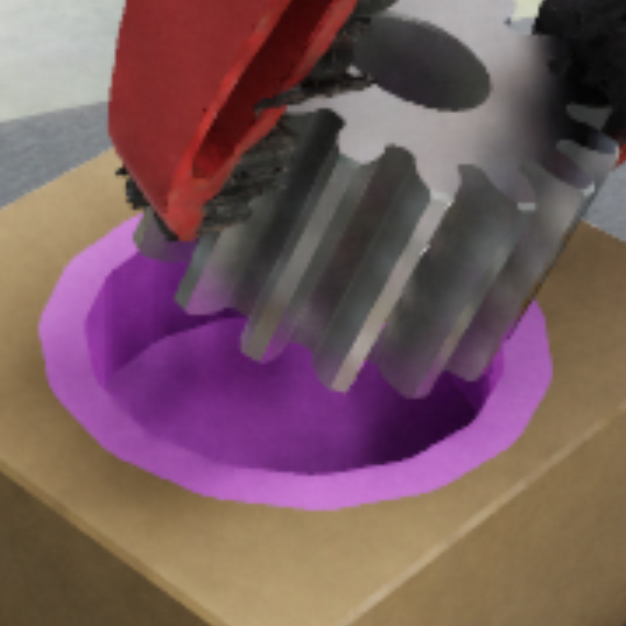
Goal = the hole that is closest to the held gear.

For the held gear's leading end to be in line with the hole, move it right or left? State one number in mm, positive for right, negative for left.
-2.1
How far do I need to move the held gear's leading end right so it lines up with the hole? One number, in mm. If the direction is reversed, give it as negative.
-2.1
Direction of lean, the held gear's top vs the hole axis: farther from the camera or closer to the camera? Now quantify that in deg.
Closer, 1°
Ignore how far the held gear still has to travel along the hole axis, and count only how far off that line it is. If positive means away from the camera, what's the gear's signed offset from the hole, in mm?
+1.1 mm
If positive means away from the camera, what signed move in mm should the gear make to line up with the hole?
-1.1 mm
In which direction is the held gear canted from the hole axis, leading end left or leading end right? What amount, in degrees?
Left, 18°
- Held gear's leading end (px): [318, 252]
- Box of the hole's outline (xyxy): [86, 213, 504, 475]
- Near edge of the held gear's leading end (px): [309, 386]
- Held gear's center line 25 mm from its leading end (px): [415, 59]
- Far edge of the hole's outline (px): [302, 212]
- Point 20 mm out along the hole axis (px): [303, 176]
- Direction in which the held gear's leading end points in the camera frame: [-0.29, 0.71, 0.64]
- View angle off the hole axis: 51°
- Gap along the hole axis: 10.0 mm
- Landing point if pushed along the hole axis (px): [313, 328]
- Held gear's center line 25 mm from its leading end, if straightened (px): [334, 41]
